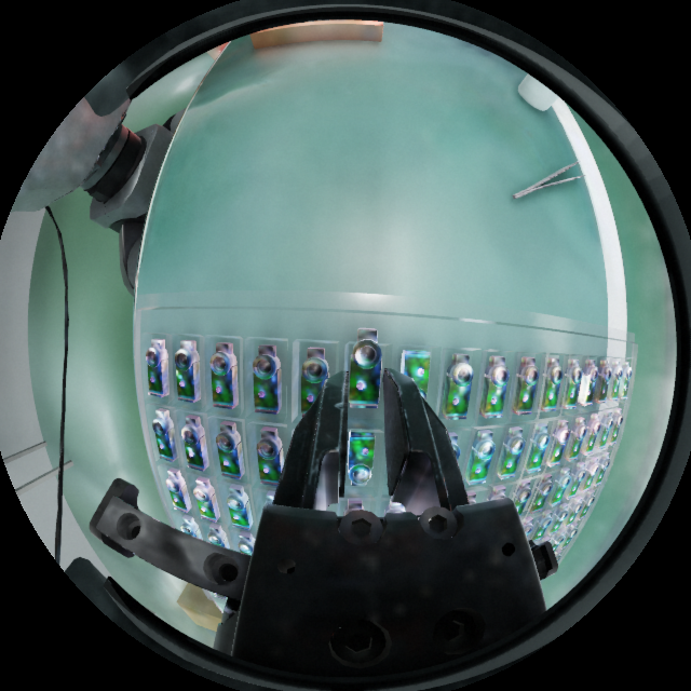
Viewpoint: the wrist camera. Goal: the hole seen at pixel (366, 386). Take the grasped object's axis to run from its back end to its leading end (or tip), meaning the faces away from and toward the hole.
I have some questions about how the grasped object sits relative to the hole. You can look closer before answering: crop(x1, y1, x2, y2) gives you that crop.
crop(250, 240, 460, 450)
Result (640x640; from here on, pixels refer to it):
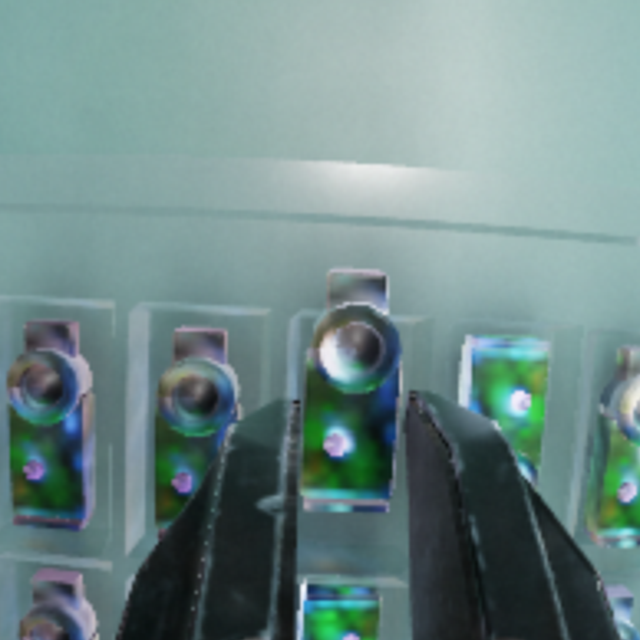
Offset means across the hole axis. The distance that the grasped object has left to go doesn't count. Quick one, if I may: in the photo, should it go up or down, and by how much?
Down, 10.4 mm
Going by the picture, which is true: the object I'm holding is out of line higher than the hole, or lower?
higher
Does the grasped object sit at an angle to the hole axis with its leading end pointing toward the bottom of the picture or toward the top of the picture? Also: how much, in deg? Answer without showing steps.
5 deg up
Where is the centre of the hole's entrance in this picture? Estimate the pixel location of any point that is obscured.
(354, 447)
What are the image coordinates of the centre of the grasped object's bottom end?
(350, 383)
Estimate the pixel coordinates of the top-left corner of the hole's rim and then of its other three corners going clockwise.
(289, 308), (434, 316), (413, 573), (276, 568)
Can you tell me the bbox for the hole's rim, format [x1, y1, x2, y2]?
[276, 308, 434, 573]
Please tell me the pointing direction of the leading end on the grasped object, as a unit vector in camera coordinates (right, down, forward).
[0.02, -0.15, 0.99]
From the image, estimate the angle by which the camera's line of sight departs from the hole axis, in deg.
14
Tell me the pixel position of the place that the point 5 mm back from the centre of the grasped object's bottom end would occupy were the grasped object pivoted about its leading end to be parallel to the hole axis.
(353, 389)
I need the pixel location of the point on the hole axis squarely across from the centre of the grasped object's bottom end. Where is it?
(357, 454)
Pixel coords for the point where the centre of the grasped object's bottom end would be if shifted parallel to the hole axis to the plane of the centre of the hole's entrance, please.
(347, 379)
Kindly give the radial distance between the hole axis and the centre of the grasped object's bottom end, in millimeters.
10.5
